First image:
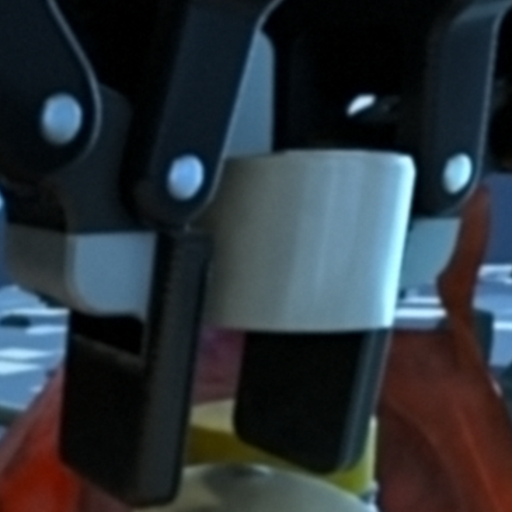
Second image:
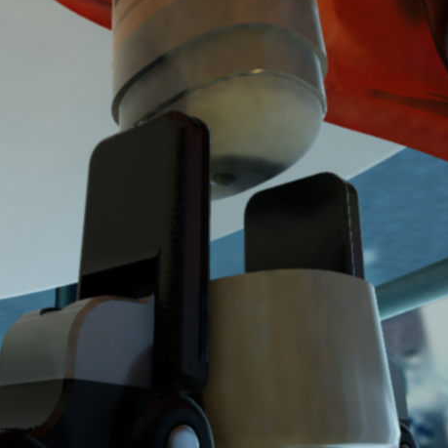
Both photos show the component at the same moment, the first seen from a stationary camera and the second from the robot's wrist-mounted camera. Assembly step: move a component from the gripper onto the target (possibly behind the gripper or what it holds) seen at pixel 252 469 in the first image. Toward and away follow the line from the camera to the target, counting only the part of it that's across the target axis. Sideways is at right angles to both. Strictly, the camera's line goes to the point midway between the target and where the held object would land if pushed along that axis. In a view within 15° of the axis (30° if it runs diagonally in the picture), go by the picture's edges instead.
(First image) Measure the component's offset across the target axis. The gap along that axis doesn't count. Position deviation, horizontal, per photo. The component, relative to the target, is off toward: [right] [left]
Left
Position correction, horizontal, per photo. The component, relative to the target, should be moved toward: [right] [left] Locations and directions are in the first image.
Right
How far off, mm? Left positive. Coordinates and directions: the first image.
3.7 mm
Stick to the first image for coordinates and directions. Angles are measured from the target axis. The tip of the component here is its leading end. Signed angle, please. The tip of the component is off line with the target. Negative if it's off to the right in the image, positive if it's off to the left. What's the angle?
5°
